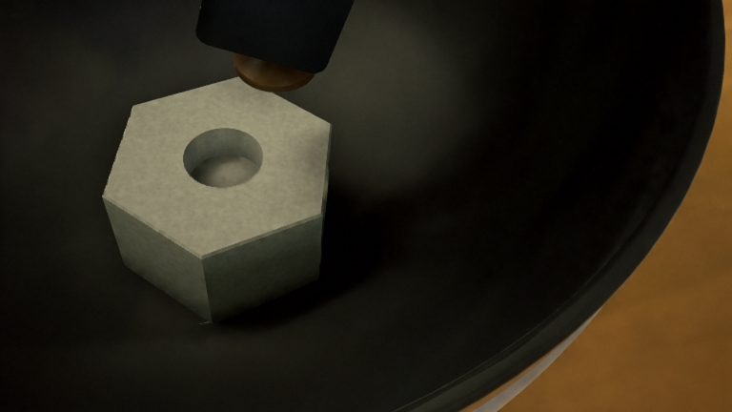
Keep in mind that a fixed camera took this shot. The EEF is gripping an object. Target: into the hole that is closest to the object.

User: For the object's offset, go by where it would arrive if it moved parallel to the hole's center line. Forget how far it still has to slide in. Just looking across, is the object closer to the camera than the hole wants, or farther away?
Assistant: farther away
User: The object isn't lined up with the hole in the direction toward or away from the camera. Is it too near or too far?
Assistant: Too far
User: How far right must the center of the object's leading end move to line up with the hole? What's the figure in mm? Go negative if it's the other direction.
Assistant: -11.0
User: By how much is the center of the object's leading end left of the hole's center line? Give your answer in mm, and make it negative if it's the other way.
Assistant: -11.0
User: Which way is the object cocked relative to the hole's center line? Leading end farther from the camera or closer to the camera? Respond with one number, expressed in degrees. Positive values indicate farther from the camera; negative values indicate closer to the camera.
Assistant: 0
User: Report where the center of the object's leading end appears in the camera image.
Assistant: (276, 64)
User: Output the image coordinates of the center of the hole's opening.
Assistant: (223, 156)
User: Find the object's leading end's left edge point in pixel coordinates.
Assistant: (233, 65)
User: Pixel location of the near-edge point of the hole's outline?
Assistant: (224, 187)
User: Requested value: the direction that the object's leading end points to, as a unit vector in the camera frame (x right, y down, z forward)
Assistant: [-0.09, 0.61, 0.79]
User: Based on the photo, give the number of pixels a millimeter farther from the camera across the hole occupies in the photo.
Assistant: 3.7
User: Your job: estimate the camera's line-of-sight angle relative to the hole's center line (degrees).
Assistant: 41°
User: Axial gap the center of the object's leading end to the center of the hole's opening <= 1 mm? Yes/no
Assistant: no
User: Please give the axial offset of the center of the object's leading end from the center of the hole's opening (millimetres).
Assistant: 22.7 mm
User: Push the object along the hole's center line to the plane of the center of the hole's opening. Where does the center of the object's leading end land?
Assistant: (277, 148)
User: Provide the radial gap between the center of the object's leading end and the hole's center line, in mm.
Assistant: 11.2 mm
